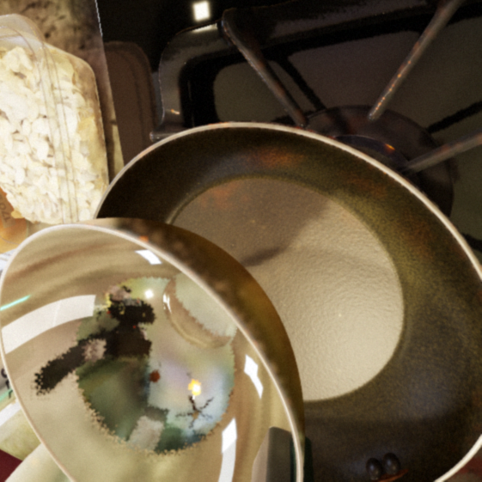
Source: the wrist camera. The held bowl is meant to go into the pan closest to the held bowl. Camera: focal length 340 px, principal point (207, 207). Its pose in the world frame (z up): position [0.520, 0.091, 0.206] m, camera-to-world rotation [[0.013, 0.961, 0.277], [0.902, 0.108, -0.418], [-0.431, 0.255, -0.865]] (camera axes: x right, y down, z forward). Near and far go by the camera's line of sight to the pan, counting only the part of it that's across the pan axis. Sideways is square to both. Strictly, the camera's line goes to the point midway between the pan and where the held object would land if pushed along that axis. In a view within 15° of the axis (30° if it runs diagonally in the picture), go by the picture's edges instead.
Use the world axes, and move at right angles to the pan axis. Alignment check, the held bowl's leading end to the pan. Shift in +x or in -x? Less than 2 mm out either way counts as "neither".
+x
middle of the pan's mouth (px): (242, 332)
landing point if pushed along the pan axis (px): (207, 299)
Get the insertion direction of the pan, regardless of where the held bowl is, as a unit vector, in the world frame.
[0.00, 0.00, -1.00]
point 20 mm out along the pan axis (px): (227, 358)
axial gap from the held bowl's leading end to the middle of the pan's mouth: 10.2 mm
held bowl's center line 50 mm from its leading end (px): (132, 383)
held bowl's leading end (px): (198, 310)
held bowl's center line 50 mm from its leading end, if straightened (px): (134, 383)
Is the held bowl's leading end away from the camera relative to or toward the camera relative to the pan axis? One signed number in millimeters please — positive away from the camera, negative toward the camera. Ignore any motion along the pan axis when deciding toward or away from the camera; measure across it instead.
-2.2
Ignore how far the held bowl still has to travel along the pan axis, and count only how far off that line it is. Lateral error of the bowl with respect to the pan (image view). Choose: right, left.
Left
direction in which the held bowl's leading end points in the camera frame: [0.45, -0.25, 0.86]
